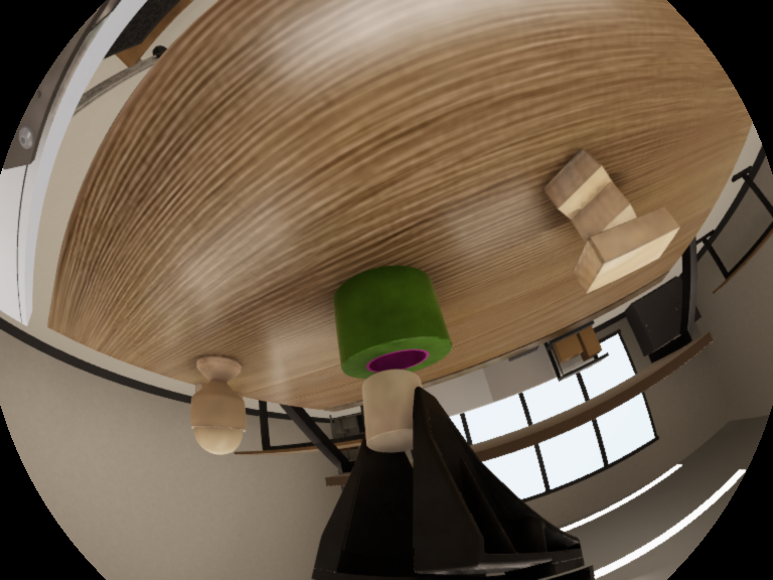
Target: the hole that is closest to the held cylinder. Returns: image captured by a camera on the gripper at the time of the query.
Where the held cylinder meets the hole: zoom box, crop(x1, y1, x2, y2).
crop(290, 300, 460, 470)
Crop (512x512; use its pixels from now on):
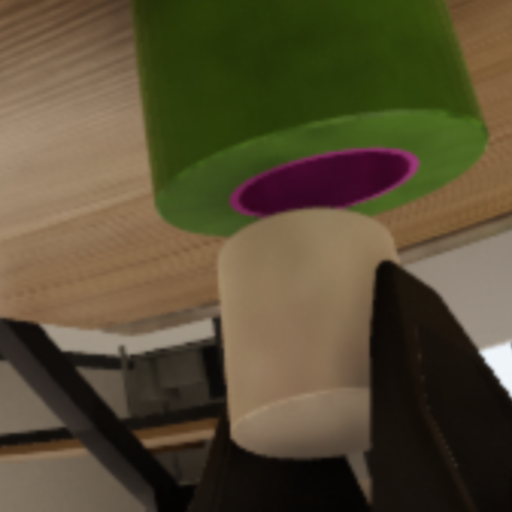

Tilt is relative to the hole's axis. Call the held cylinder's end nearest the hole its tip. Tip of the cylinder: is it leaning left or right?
Right.

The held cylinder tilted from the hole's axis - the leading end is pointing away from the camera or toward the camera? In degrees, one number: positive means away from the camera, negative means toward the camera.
19

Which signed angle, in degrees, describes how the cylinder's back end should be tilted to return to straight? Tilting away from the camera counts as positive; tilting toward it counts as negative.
+19°
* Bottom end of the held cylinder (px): [306, 256]
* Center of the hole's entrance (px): [325, 186]
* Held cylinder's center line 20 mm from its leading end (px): [322, 366]
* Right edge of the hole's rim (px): [412, 166]
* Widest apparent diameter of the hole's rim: 175 px
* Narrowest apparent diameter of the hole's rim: 52 px
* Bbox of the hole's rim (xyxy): [238, 151, 410, 214]
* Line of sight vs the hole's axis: 73°
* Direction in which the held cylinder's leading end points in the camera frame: [-0.11, -0.63, 0.77]
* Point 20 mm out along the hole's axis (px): [350, 294]
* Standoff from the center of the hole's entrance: 13 mm
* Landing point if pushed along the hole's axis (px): [290, 183]
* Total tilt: 19°
